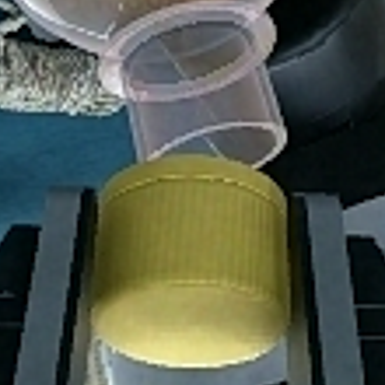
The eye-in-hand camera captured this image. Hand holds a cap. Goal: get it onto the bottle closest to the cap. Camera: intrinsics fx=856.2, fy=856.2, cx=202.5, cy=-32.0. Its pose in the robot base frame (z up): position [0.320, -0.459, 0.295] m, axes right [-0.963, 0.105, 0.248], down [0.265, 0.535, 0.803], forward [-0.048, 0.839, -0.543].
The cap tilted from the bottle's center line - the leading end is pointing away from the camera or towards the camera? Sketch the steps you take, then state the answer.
If it were straight, the cap would be seen about 72° from end-on
It's seen about 59° from end-on
Its rear end leans 72 - 59 = 13° towards the camera, so its leading end points away from the camera
Final answer: away
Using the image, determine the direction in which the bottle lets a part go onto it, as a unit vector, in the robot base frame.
[0.00, 0.00, -1.00]
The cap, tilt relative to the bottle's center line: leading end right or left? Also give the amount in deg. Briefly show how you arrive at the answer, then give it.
Leading end at (192, 207)
20 mm back along its center line: (189, 328)
If it were straight, that would be at (224, 333)
The difference has a component of 32.0 px left
At about 6.72 px/mm, that's 32.0 / 6.72 = 4.8 mm
Its rear end leans asin(4.8 / 20) = 14° that way, so its leading end points right
Final answer: right, 14 deg
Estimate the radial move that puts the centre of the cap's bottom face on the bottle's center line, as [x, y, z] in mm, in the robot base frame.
[-5.8, -1.7, 0.0]
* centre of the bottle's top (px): (215, 157)
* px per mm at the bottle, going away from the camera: 2.2
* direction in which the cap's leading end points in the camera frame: [0.02, -0.69, 0.72]
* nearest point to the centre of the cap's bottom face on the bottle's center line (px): (225, 194)
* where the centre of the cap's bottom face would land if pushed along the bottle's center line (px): (183, 170)
